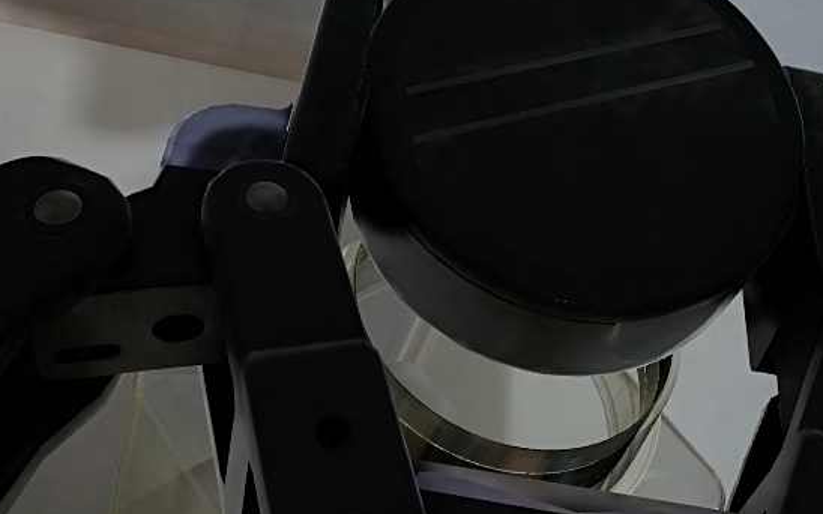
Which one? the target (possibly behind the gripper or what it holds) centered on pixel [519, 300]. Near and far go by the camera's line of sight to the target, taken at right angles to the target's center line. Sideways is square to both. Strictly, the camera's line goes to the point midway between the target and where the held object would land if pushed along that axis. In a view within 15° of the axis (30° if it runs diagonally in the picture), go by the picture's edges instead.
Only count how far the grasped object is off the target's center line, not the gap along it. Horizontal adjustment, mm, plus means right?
3.0 mm
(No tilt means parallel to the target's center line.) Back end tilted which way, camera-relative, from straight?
Toward the camera.
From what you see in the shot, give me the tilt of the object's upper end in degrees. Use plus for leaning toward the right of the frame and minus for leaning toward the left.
-2°
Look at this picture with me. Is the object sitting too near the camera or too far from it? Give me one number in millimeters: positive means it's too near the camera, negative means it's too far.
-6.5 mm
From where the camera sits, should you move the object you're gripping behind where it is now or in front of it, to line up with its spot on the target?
In front
